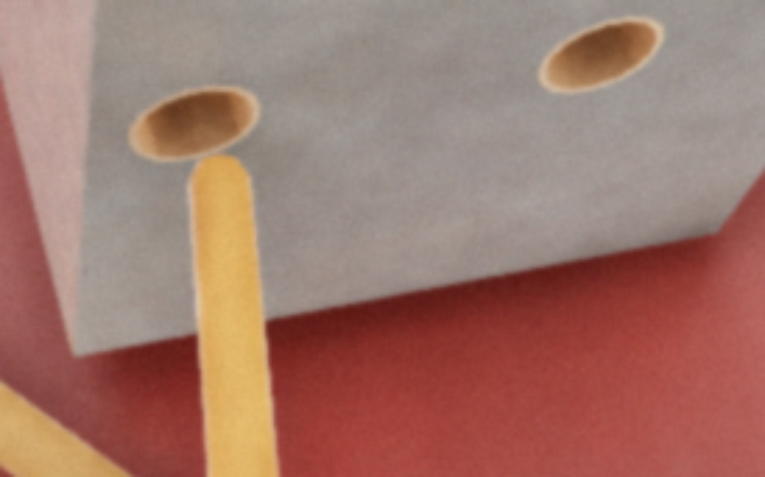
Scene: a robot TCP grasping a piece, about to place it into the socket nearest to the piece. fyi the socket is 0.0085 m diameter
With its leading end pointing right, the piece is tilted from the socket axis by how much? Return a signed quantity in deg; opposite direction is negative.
10
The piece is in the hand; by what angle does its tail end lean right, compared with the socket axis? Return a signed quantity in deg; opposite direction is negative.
-10
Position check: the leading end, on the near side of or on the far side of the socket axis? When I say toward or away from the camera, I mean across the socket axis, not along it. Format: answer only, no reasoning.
Near side
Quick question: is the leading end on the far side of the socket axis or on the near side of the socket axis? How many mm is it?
3.3 mm to the near side
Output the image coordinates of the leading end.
x=218, y=165
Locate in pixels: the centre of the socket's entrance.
x=194, y=124
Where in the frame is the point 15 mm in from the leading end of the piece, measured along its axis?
x=234, y=368
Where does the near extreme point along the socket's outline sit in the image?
x=186, y=95
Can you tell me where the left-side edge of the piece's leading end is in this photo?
x=187, y=169
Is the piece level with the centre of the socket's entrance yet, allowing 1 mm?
No
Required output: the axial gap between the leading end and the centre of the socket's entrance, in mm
5.3
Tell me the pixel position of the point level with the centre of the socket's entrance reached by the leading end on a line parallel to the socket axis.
x=199, y=99
